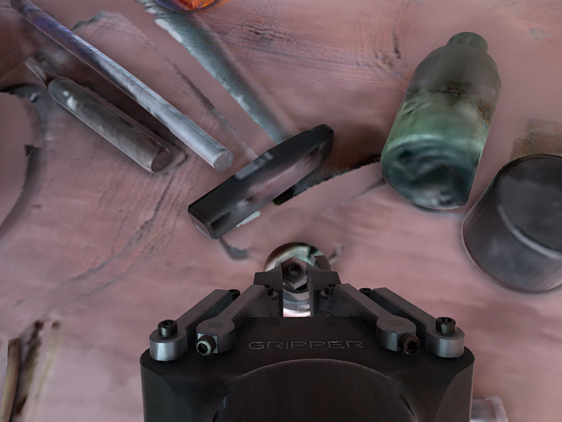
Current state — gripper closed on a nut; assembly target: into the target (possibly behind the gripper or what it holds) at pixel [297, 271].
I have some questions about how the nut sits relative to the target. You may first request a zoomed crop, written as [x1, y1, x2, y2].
[240, 220, 340, 320]
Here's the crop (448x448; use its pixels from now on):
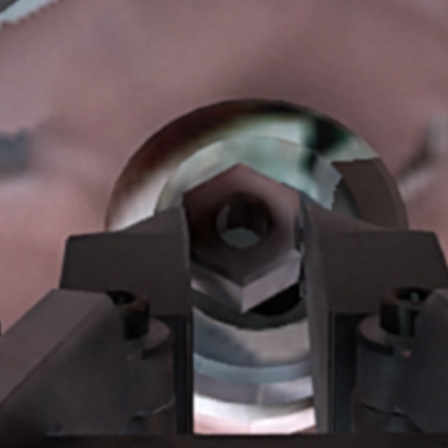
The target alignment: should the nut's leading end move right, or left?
right
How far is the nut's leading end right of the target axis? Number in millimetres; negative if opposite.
-2.0
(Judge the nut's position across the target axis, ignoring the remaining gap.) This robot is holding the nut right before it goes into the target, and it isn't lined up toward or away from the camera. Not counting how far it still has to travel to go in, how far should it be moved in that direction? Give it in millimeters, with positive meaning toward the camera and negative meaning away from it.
-3.1 mm
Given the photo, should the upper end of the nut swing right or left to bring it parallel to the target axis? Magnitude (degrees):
0.4° left
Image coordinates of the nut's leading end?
[239, 253]
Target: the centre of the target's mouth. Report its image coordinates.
[257, 231]
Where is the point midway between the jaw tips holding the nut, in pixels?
[239, 215]
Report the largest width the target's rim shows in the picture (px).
206
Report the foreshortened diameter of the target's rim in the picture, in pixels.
190
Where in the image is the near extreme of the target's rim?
[253, 329]
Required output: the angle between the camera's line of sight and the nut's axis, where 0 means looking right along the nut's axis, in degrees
21.9
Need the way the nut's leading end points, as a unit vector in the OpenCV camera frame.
[0.01, 0.51, 0.86]
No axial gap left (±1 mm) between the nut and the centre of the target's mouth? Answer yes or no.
yes
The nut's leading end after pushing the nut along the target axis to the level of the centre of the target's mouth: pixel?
[239, 253]
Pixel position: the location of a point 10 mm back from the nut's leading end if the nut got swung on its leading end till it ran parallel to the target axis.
[241, 221]
